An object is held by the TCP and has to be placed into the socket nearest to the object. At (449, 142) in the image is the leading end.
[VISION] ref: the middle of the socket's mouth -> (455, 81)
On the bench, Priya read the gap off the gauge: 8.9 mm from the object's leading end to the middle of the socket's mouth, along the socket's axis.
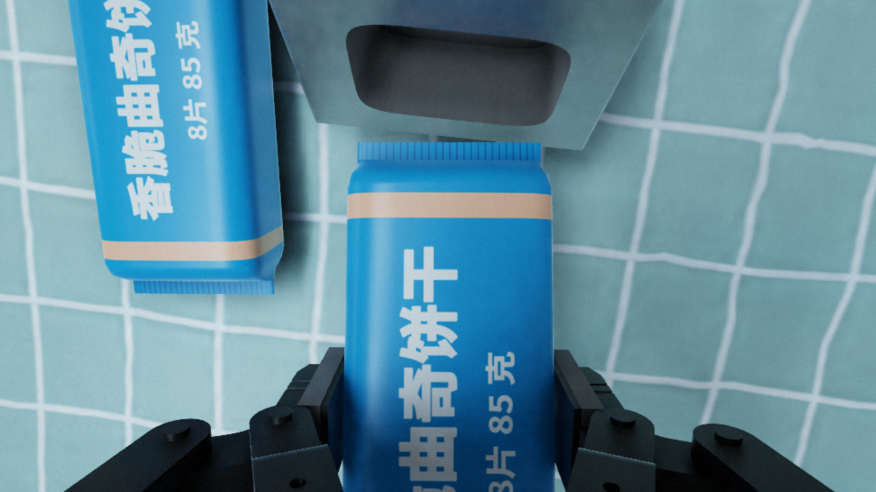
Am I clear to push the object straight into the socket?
No. Swing the object's rear end 7 degrees left and 15 degrees toward the camera, pivoting on its leading end. Shift the object 15.9 mm toward the camera. Then push it straight in.
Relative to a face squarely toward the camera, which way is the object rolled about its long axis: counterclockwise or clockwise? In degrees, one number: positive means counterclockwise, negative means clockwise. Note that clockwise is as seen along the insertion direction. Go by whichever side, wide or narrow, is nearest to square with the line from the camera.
-1
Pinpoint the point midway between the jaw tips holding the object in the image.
(447, 385)
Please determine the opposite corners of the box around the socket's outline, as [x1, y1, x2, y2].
[339, 19, 579, 129]
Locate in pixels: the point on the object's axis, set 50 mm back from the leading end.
(448, 323)
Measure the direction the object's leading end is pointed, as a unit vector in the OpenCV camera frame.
[0.01, -1.00, 0.07]
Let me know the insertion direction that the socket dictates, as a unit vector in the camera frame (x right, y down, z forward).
[0.11, -0.94, 0.33]
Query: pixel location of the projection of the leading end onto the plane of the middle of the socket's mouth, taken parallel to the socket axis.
(452, 114)
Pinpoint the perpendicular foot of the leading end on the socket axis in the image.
(451, 111)
